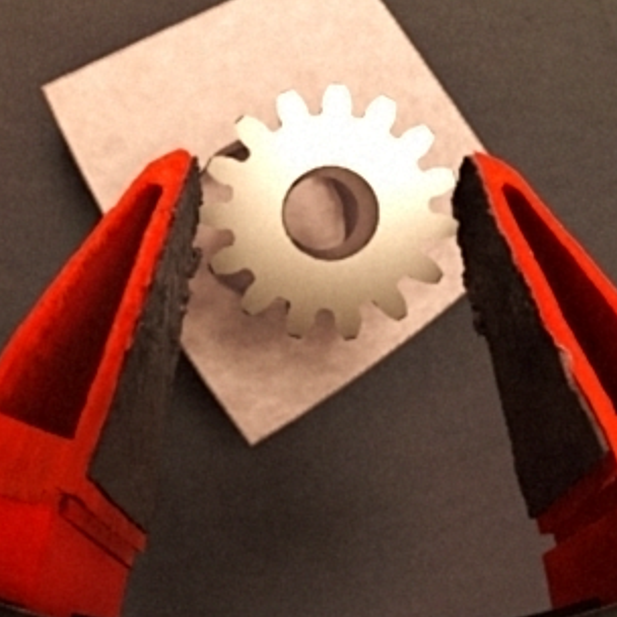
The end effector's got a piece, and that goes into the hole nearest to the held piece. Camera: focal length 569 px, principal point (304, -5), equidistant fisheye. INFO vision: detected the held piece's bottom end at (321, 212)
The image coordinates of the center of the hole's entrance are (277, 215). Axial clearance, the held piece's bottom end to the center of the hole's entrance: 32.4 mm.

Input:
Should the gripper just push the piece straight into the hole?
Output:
No. Swing the piece's tail end 11° right and 7° up in the image, pivoting on its leading end. Shift the piece 2.9 mm left and 3.0 mm up in the image. Then slide it straight in.
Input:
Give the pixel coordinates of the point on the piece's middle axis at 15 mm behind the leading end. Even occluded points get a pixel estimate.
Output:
(326, 212)
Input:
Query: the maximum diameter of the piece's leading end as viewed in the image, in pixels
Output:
207
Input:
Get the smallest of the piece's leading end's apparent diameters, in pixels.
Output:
202
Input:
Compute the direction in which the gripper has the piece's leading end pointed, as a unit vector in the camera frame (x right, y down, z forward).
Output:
[-0.03, 0.37, 0.93]
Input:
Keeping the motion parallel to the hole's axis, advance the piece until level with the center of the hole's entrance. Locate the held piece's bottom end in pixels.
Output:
(288, 227)
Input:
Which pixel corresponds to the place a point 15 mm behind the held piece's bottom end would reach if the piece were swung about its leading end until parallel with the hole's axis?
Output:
(343, 202)
